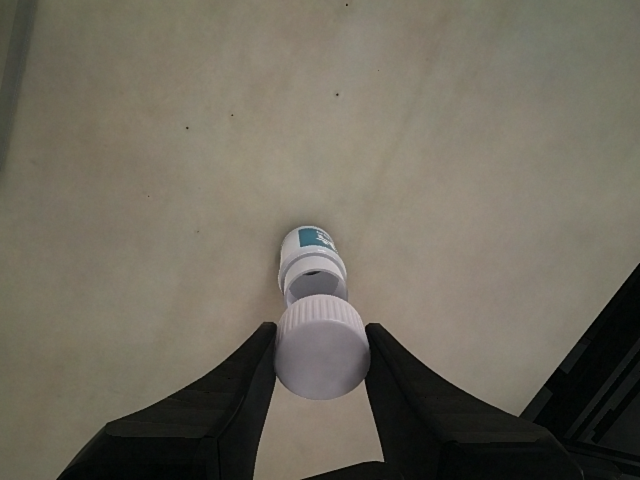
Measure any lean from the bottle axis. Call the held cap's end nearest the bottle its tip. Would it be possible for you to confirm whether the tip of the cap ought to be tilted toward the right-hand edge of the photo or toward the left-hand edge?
It ought to be tilted toward the left-hand edge.
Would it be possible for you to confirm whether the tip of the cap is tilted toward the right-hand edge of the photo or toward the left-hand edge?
It is tilted toward the right-hand edge.
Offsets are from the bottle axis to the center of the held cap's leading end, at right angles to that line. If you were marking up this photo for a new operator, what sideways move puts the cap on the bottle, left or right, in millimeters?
Right, 1.1 mm
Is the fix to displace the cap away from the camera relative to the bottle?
No
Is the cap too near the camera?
No
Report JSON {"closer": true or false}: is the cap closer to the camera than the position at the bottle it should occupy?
{"closer": false}
